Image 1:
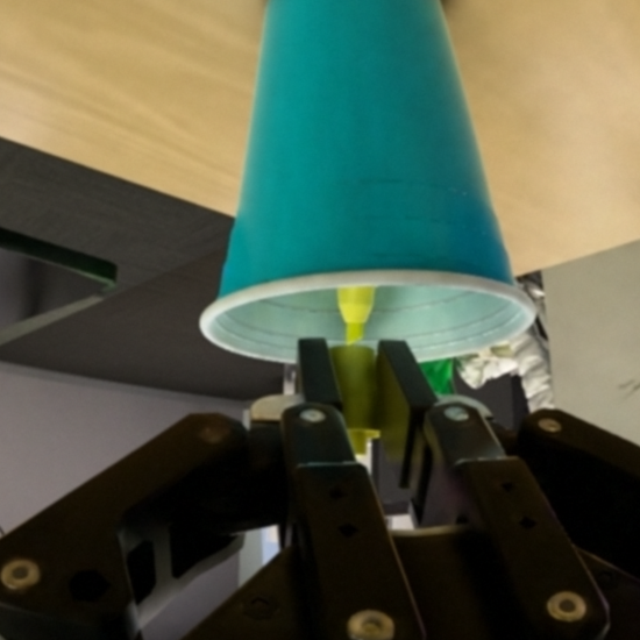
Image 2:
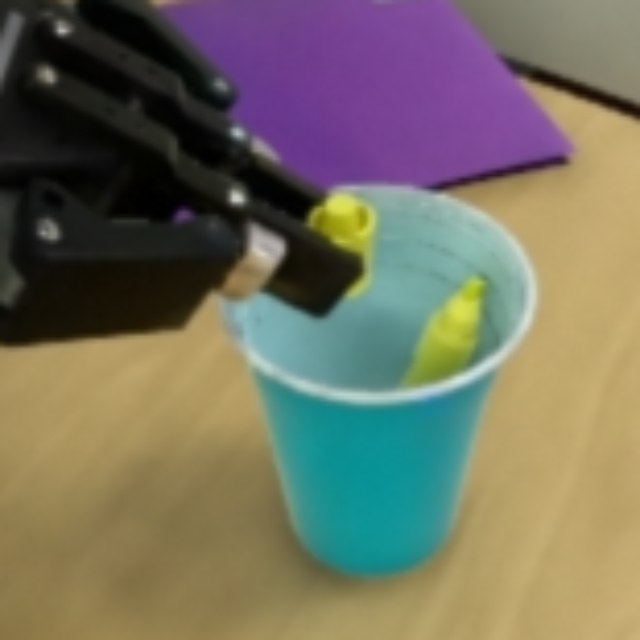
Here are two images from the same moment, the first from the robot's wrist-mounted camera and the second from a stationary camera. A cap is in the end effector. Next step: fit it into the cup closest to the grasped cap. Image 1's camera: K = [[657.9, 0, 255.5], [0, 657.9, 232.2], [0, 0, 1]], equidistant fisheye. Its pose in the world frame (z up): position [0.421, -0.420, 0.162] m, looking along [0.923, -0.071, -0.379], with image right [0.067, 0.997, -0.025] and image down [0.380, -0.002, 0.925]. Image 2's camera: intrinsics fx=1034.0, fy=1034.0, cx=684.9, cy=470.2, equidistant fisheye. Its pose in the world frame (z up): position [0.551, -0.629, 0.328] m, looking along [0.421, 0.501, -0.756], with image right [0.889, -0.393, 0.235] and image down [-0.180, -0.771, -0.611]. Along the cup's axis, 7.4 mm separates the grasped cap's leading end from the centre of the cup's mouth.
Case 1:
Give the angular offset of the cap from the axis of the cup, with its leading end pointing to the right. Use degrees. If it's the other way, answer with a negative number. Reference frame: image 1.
-0.9
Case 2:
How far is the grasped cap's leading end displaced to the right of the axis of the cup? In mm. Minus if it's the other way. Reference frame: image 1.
-6
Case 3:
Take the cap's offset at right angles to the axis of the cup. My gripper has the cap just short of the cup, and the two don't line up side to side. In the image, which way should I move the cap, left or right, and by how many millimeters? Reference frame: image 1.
Right, 6 mm
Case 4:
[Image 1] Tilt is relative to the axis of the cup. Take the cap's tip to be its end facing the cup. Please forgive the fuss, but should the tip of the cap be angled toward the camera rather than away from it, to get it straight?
Yes
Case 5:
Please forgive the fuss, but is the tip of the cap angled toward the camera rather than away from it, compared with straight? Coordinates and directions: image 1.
No
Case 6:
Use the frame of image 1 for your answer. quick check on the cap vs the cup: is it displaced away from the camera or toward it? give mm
toward the camera, 12 mm
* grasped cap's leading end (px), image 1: x=347, y=352
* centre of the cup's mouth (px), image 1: x=369, y=334
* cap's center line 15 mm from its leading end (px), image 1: x=348, y=407
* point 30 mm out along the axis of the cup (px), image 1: x=370, y=439
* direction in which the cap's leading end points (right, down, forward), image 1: [0.02, -0.90, 0.43]
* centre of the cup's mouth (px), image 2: x=376, y=278
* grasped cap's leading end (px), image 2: x=345, y=279
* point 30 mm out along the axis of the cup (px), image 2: x=380, y=198
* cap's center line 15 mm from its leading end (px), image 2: x=342, y=239
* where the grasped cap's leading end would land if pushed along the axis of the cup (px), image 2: x=345, y=298
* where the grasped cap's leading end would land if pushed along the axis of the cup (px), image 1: x=347, y=325
